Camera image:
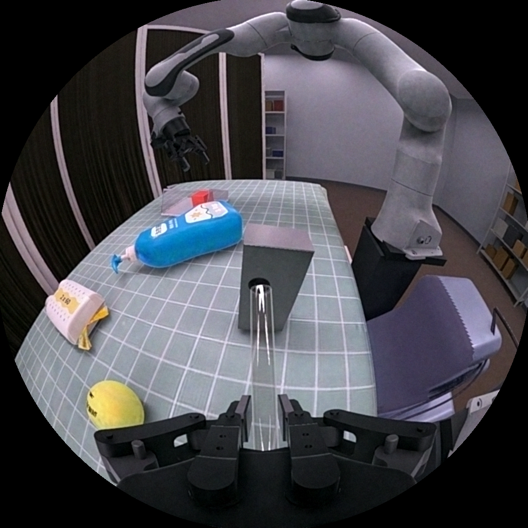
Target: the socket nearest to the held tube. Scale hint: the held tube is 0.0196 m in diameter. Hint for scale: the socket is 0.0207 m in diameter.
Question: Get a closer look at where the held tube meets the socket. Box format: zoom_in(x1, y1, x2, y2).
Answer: zoom_in(200, 270, 340, 410)
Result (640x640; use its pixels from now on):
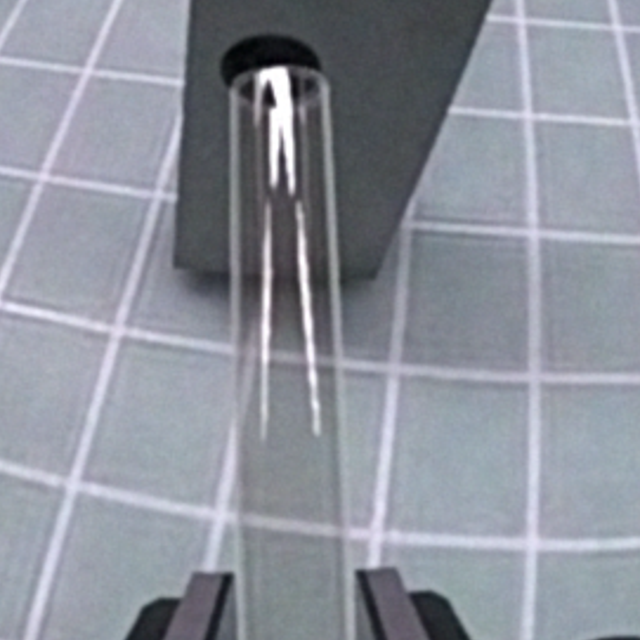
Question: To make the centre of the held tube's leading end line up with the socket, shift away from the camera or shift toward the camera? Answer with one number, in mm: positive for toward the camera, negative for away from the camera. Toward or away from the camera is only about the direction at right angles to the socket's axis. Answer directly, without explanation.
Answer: 0.2
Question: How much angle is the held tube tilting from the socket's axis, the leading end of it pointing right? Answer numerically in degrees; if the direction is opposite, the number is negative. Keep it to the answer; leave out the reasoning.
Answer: -1
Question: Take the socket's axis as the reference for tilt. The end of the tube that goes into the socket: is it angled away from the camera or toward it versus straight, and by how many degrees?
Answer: Toward the camera, 16°
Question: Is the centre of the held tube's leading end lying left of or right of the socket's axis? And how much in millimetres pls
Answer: Right, 1.9 mm
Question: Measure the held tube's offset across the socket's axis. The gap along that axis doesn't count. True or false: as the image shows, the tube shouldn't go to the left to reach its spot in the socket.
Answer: False
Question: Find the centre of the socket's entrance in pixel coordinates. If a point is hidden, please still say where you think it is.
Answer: x=270, y=70
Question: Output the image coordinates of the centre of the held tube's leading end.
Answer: x=279, y=88
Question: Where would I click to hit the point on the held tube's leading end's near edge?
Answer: x=280, y=65
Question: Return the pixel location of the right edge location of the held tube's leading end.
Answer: x=328, y=87
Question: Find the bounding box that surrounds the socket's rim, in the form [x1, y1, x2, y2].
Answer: [219, 34, 320, 103]
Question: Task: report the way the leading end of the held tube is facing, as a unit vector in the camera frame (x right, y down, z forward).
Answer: [-0.03, -0.83, 0.56]
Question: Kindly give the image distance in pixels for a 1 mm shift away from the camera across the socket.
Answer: 3.4
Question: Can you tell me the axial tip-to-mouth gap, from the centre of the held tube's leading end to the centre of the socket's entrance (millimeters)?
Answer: 4.7 mm
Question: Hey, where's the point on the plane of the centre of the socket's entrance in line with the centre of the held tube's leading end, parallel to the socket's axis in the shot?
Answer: x=279, y=70
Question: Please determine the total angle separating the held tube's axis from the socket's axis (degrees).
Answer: 16 degrees
